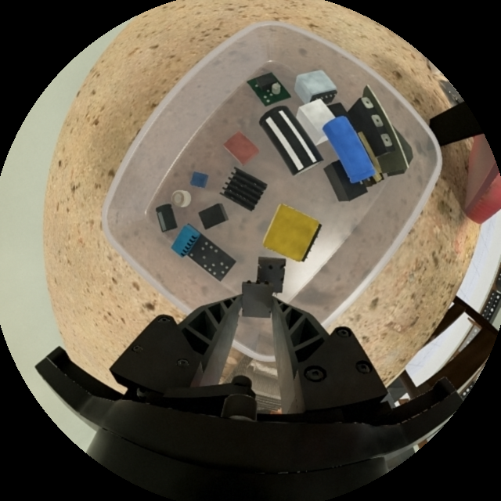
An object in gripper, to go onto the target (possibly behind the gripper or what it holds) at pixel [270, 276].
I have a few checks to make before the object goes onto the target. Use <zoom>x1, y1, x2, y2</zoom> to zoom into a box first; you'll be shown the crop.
<zoom>220, 230, 320, 330</zoom>
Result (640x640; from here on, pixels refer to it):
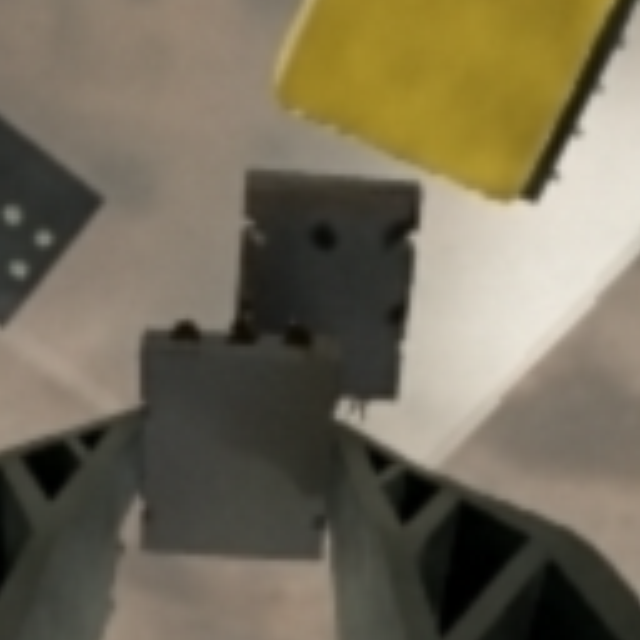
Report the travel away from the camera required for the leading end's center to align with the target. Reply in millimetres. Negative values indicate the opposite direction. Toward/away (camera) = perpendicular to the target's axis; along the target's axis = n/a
-11.4
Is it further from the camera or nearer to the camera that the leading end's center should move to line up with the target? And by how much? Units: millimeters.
nearer, 11.4 mm
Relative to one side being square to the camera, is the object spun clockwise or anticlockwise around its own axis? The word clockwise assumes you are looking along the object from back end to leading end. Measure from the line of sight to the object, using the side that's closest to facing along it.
anticlockwise
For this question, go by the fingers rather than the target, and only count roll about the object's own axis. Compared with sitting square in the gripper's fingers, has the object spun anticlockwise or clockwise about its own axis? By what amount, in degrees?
anticlockwise, 1 degree
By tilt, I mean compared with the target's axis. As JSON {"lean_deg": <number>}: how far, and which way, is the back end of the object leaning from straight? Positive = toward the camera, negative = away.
{"lean_deg": -5}
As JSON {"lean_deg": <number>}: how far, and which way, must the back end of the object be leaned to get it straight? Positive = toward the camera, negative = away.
{"lean_deg": 5}
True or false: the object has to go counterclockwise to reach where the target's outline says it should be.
False.
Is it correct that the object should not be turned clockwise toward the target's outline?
No
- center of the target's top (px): [324, 295]
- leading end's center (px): [238, 437]
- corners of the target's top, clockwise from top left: [243, 177], [425, 192], [398, 404], [227, 391]
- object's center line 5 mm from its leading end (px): [235, 464]
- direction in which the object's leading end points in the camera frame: [0.09, -0.32, 0.94]
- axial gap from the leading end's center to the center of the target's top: 13.1 mm
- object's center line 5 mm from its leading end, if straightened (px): [234, 460]
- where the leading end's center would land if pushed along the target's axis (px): [245, 382]
